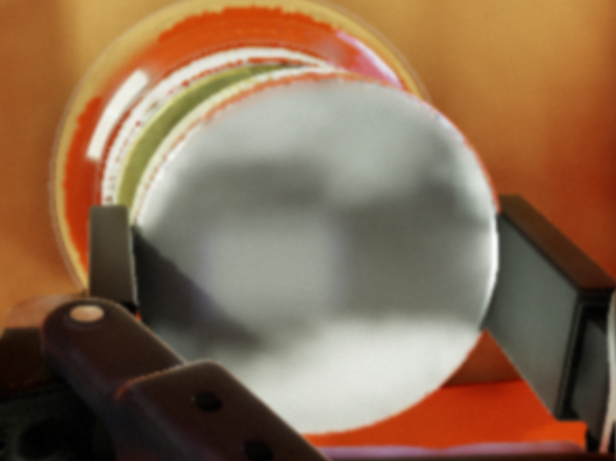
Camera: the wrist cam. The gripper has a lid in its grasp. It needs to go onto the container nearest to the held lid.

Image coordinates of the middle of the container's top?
(264, 218)
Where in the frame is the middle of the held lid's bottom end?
(302, 244)
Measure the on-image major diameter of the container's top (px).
323
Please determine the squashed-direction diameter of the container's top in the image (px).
307
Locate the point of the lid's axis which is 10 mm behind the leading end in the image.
(313, 257)
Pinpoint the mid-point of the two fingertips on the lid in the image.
(300, 239)
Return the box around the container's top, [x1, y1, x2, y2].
[105, 59, 425, 367]
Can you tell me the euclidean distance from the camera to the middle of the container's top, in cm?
17.4 cm
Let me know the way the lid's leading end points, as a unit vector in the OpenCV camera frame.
[0.01, -0.19, 0.98]
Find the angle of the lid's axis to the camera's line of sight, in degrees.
16.9
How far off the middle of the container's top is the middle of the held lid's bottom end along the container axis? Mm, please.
2.7 mm
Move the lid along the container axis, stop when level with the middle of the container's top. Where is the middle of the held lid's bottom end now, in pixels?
(300, 240)
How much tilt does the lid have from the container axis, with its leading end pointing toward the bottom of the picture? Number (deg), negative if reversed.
1.6
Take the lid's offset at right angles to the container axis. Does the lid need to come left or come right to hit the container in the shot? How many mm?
Left, 6.7 mm
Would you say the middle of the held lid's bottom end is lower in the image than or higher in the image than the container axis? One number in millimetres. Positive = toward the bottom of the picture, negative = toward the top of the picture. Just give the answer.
4.1
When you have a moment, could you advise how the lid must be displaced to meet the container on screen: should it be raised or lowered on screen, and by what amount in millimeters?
Raised, 4.1 mm
